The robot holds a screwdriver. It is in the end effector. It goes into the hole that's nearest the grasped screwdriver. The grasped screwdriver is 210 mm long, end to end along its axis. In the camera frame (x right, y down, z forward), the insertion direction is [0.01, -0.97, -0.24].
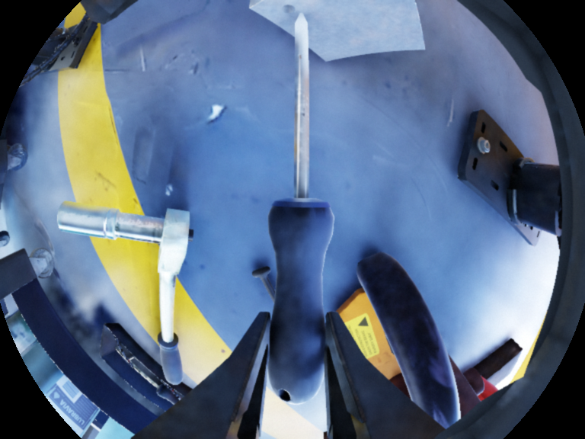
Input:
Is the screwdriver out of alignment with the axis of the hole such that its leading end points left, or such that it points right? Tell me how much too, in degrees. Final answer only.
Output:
0°

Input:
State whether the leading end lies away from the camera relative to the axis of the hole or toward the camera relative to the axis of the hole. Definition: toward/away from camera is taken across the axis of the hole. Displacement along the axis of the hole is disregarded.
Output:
Away

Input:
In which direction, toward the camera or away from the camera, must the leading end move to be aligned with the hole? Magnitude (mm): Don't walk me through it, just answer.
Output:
3.4 mm toward
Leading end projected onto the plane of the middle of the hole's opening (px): [301, 13]
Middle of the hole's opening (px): [288, 9]
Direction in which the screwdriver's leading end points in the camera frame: [0.01, -0.99, -0.13]
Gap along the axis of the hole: 0.4 mm
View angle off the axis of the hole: 46°
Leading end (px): [301, 13]
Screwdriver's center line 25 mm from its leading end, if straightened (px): [301, 50]

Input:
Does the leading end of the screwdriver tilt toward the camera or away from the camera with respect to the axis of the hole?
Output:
Away
